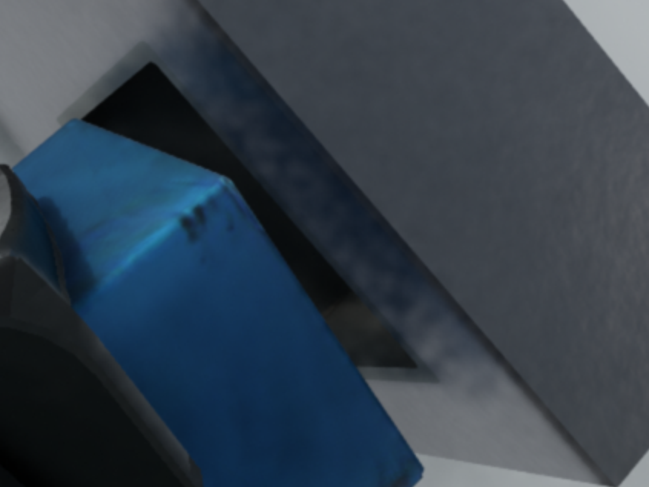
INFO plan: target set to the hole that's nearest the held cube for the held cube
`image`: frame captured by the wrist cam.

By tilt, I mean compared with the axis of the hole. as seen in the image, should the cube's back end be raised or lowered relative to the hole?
it should be lowered.
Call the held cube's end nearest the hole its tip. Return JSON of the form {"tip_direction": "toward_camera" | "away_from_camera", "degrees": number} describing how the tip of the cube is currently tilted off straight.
{"tip_direction": "toward_camera", "degrees": 4}
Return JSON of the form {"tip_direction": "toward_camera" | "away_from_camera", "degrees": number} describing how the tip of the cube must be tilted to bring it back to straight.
{"tip_direction": "away_from_camera", "degrees": 4}
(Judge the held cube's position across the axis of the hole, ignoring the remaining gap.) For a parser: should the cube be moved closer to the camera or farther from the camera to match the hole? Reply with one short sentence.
It should be moved farther from the camera.
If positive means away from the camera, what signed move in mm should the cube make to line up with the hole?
+8.6 mm
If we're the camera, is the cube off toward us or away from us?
toward us
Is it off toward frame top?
No
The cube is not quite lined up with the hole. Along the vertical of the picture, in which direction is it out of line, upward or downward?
Downward
